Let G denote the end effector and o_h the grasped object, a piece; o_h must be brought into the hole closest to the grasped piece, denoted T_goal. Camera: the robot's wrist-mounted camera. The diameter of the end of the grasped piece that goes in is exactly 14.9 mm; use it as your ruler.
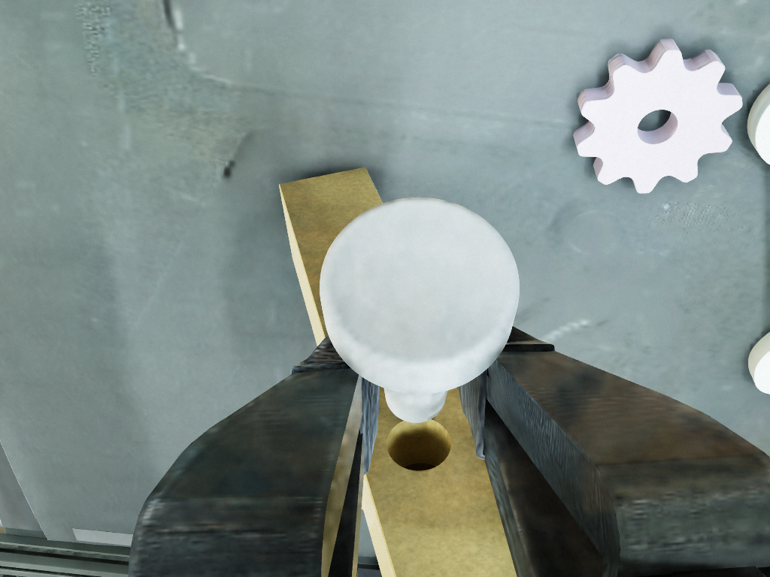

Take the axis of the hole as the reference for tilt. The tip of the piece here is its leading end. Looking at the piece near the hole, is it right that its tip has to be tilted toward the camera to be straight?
Yes
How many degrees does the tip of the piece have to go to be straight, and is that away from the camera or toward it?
21°, toward the camera
